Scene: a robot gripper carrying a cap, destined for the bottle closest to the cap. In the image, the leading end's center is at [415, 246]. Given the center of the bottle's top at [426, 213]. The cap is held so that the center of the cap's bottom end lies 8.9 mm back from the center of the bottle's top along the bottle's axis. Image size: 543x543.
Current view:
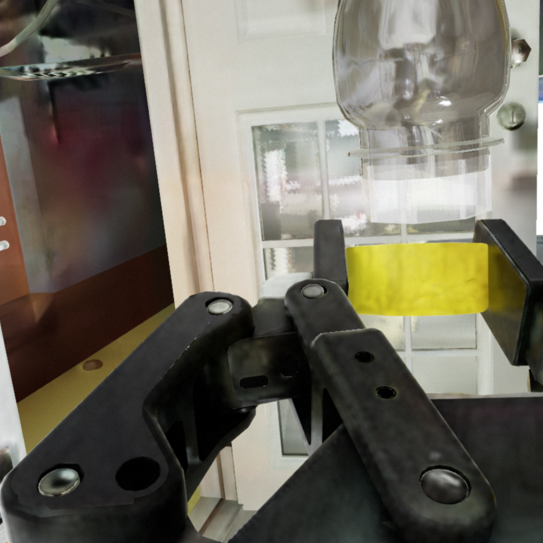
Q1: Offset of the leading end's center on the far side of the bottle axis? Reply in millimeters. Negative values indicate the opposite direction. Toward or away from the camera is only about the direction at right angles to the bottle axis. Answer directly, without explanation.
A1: 7

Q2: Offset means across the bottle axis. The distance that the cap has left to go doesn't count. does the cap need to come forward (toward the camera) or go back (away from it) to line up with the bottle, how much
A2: forward, 7 mm

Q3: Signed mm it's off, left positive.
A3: 3 mm

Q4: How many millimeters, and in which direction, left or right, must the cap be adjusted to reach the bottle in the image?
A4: 3 mm, right

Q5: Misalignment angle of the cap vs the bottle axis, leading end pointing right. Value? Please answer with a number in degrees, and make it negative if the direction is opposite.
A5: 1

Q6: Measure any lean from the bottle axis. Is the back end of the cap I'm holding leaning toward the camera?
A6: Yes.

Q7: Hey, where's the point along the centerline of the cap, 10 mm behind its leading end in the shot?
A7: [416, 286]

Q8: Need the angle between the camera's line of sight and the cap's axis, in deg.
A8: 88

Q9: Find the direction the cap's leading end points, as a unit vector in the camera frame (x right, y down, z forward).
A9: [-0.02, -1.00, -0.01]

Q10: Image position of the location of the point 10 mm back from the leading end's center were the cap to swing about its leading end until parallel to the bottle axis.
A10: [416, 285]

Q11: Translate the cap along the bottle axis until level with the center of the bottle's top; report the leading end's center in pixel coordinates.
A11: [413, 210]
